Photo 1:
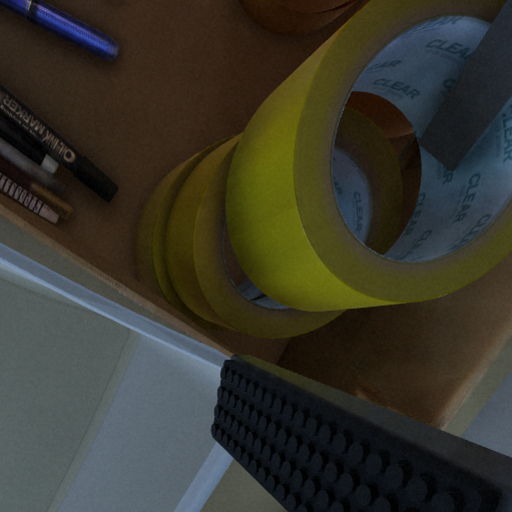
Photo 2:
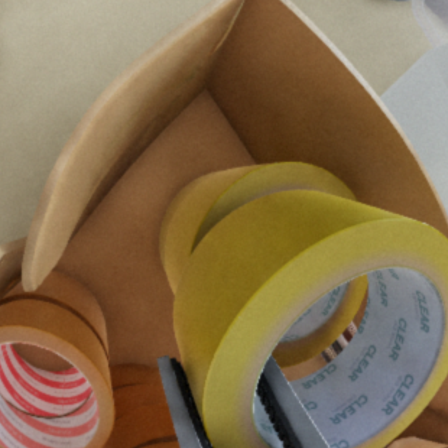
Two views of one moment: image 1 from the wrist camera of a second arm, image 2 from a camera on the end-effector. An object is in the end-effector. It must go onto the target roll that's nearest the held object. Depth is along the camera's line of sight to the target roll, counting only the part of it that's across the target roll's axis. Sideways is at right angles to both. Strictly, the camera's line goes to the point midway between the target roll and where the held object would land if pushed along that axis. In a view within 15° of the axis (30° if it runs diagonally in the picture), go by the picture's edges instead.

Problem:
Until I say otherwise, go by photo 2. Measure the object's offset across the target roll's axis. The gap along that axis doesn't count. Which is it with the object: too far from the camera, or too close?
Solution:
Too close to the camera, 4 mm.
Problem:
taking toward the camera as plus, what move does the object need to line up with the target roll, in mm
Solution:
-4 mm
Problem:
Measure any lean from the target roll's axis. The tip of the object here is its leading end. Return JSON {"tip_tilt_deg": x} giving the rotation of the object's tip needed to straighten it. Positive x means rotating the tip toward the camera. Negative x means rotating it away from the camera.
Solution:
{"tip_tilt_deg": 2}
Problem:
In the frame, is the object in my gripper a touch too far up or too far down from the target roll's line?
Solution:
down
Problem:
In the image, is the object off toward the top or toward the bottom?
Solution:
Bottom
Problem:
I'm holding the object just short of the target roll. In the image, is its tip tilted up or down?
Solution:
Up
